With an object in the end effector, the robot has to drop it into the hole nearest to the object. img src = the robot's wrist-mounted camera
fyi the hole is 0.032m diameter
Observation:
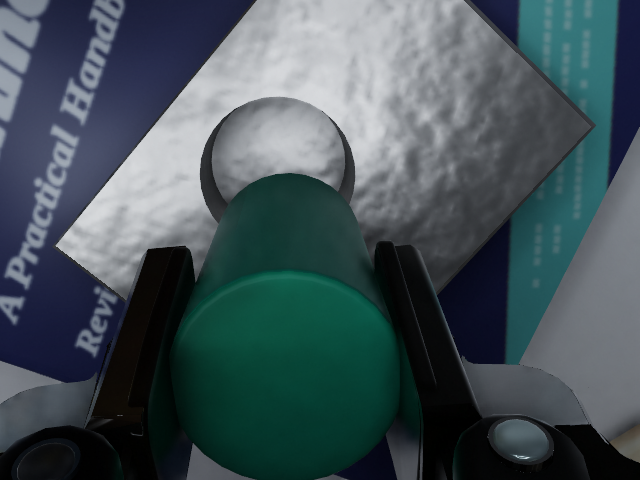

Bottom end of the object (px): x=289, y=242
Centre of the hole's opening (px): x=278, y=176
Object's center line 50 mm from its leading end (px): x=286, y=349
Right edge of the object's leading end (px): x=360, y=241
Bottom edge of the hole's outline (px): x=279, y=251
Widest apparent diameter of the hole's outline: 156 px
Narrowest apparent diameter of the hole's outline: 153 px
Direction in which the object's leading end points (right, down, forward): [-0.04, -0.29, 0.96]
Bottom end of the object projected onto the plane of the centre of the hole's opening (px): x=289, y=240
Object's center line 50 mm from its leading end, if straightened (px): x=292, y=326
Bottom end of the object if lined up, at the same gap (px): x=277, y=176
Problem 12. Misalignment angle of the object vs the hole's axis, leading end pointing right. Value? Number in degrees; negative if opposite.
1
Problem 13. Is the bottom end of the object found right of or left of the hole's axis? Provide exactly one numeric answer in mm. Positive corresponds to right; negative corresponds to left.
2.1
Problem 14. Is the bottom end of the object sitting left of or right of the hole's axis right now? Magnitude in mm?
Right, 2.1 mm
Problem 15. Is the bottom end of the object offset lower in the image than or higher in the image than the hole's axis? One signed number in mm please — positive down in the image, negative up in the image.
13.8
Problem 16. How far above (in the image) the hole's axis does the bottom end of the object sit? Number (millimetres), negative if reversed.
-13.8
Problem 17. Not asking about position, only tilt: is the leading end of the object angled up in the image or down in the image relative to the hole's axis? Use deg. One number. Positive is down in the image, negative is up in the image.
-4
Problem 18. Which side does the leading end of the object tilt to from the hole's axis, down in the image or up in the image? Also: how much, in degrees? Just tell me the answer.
Up, 4 degrees
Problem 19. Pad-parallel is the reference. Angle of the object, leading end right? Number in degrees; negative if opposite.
1
